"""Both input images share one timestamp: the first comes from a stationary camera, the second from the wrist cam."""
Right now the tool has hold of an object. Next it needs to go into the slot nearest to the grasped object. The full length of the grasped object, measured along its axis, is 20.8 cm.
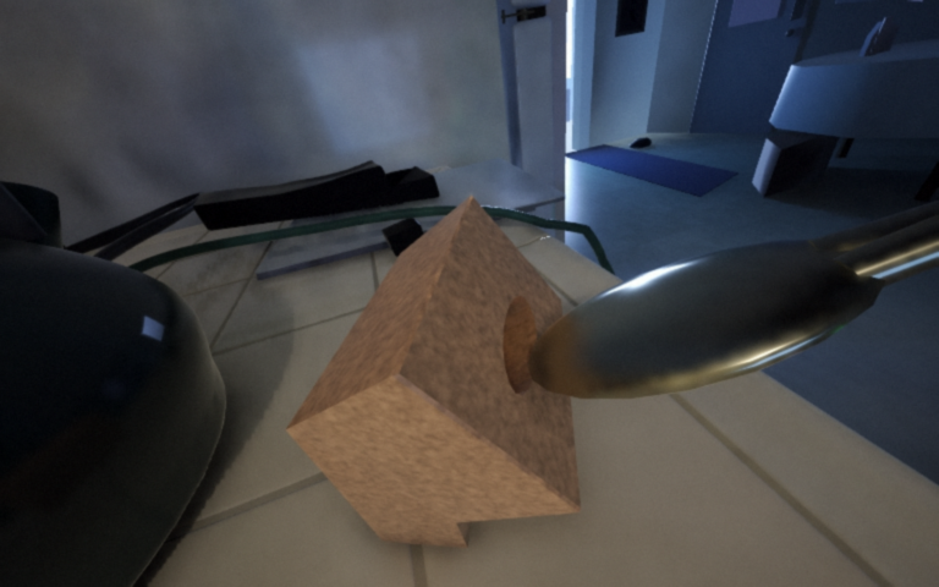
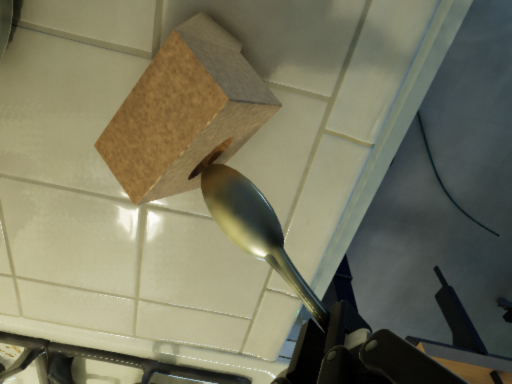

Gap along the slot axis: 0.1 mm
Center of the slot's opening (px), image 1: [521, 338]
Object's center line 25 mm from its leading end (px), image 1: [632, 329]
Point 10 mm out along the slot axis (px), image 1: [555, 322]
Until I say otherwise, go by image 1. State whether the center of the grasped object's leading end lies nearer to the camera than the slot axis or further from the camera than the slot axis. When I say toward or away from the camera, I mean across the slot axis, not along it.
Nearer
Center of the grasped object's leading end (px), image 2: [205, 167]
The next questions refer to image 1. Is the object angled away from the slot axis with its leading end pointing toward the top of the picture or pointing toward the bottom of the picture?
Up
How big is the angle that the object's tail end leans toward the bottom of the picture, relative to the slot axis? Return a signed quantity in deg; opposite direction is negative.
+2
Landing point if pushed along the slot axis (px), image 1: [526, 365]
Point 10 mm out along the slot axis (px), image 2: [221, 174]
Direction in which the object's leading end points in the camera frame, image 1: [-0.77, 0.40, 0.50]
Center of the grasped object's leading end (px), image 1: [527, 364]
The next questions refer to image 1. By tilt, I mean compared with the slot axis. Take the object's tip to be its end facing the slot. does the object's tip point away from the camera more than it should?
no
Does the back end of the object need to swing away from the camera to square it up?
No
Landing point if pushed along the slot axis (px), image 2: [205, 166]
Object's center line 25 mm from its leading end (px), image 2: [234, 204]
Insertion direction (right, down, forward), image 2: [-0.60, -0.79, 0.15]
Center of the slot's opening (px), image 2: [210, 159]
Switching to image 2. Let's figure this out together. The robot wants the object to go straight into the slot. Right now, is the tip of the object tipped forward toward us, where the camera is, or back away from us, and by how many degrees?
Forward toward us, 3 degrees.
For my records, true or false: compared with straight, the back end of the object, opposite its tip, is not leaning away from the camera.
False
